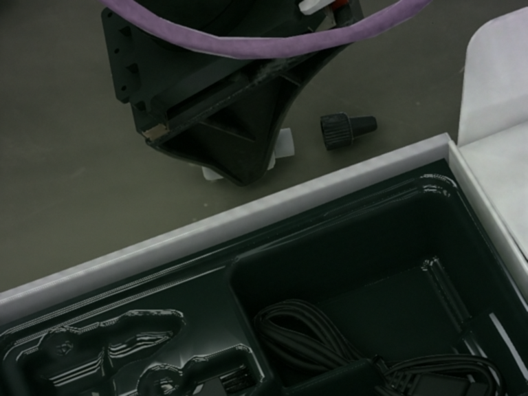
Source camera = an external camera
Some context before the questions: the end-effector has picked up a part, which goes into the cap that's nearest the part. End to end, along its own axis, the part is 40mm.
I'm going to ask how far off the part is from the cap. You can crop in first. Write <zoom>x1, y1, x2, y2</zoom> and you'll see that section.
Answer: <zoom>250, 70, 350, 170</zoom>
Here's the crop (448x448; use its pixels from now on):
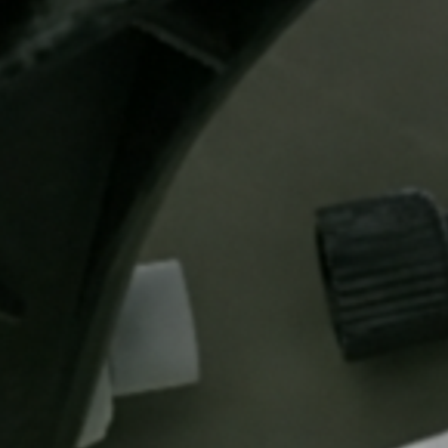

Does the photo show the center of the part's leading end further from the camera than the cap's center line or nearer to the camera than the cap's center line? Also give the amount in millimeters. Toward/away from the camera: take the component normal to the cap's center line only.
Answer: Unclear from this view: probably between 11.0 mm nearer and 4.0 mm further. A closer look or another angle would help.

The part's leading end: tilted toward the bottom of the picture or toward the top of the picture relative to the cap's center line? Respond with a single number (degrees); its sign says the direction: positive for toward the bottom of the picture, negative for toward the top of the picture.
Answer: 2

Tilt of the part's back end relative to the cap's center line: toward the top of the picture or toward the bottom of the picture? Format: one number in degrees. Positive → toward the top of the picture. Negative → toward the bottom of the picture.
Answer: 2

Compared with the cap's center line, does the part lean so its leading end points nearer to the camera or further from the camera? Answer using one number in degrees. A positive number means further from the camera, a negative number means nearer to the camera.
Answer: 1

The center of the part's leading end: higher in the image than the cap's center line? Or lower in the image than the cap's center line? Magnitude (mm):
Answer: 0.5 mm lower

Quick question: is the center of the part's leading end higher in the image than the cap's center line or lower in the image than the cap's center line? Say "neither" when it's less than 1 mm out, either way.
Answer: neither
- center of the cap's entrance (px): (328, 286)
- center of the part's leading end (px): (186, 320)
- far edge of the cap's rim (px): (323, 287)
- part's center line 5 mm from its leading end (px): (135, 329)
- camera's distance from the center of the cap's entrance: 88.7 cm
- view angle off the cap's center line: 85 deg
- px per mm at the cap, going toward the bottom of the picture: 10.2
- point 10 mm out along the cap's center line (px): (228, 306)
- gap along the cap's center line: 14.8 mm
